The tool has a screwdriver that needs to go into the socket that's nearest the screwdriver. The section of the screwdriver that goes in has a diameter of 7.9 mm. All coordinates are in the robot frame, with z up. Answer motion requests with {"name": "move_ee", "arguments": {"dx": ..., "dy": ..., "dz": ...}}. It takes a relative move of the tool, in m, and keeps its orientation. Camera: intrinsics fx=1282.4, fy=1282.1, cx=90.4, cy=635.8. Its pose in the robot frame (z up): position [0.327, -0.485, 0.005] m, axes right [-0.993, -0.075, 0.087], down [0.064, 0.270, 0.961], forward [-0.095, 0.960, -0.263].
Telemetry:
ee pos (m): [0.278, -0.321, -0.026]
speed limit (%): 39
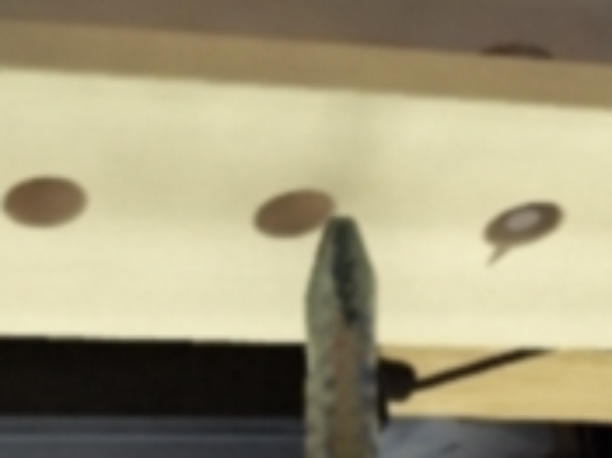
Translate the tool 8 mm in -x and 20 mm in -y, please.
{"name": "move_ee", "arguments": {"dx": -0.008, "dy": -0.020, "dz": 0.000}}
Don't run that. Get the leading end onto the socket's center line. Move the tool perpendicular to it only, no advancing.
{"name": "move_ee", "arguments": {"dx": 0.006, "dy": 0.004, "dz": 0.000}}
